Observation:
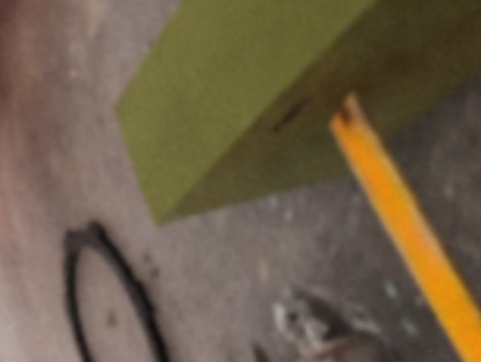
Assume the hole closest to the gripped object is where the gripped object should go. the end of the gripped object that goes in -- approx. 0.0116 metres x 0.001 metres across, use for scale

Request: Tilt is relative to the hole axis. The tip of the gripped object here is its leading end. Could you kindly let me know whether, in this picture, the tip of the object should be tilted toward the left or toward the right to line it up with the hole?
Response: The tip should be tilted toward the right.

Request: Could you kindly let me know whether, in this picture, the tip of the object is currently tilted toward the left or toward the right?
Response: The tip is tilted toward the left.

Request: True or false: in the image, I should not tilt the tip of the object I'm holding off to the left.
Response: True

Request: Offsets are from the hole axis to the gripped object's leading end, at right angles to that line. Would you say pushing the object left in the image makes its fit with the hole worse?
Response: No
